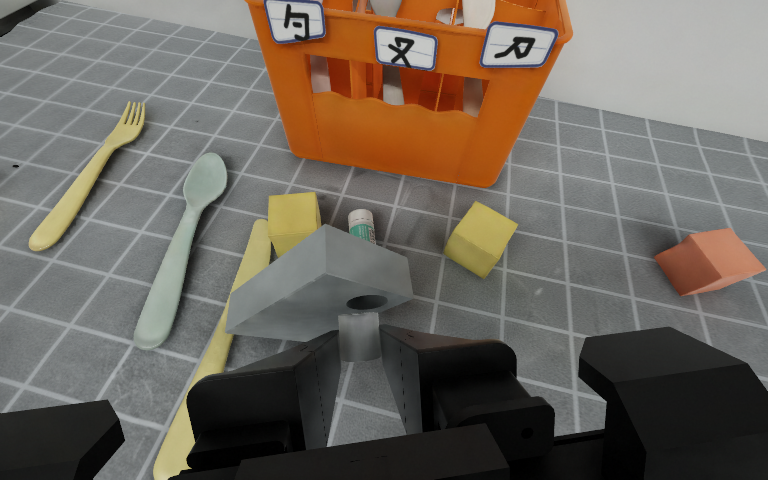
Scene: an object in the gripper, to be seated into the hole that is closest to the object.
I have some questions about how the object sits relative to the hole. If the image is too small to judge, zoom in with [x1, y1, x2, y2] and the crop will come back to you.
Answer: [300, 270, 400, 370]
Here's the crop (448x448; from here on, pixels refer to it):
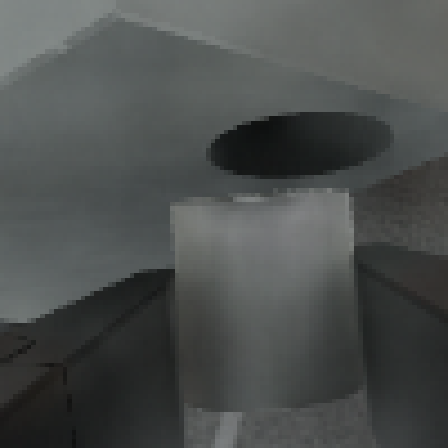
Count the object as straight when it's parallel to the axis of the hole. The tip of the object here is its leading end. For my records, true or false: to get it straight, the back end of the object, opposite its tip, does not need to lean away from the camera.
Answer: True
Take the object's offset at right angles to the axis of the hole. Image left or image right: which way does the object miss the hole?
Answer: Image left
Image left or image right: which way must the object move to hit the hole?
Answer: Image right
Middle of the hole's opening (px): (300, 146)
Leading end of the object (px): (260, 195)
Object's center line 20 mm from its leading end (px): (271, 386)
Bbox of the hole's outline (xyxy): [206, 111, 393, 177]
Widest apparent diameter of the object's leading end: 178 px
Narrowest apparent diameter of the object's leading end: 5 px
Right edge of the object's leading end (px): (349, 188)
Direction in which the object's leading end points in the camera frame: [-0.07, -0.98, 0.19]
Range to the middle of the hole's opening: 16.2 cm
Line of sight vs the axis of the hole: 70°
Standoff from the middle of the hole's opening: 5.1 mm
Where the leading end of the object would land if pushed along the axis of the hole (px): (257, 150)
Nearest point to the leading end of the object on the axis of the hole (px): (304, 191)
